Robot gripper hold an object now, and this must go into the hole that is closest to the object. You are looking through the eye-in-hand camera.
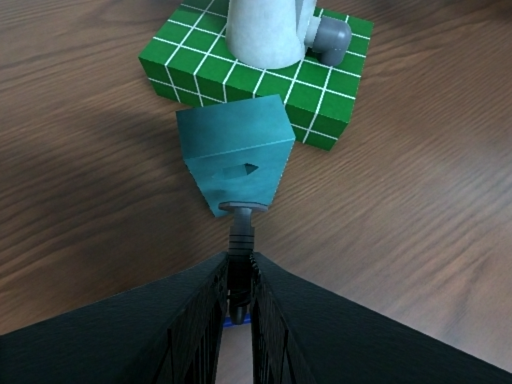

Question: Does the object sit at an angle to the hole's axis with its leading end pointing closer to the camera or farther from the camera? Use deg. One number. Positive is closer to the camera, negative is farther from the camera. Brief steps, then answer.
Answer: If it were straight, the object would be seen about 73° from end-on
It's seen about 78° from end-on
Its rear end leans 78 - 73 = 5° farther from the camera, so its leading end points closer to the camera
=> 5
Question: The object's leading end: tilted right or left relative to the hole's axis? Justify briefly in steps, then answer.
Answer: Leading end at [243, 203]
30 mm back along its center line: [239, 277]
If it were straight, that would be at [261, 275]
The difference has a component of 21.9 px left
At about 2.56 px/mm, that's 21.9 / 2.56 = 8.6 mm
Its rear end leans asin(8.6 / 30) = 17° that way, so its leading end points right
=> right
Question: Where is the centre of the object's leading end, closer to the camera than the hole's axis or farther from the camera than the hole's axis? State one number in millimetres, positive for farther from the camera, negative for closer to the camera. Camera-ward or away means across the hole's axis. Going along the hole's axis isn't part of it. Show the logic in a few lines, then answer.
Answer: Leading end at [243, 203], hole at [235, 172]
Gap along the axis ≈ 19.8 mm
Pushed straight in, it lands at [233, 164]
Its miss has a component of 7.6 px closer to the camera
Scale that way ≈ 0.94 px/mm
Offset = 7.6 / 0.94 = 8.1 mm
=> -8.1
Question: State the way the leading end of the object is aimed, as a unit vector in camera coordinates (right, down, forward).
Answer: [0.03, -0.96, 0.27]
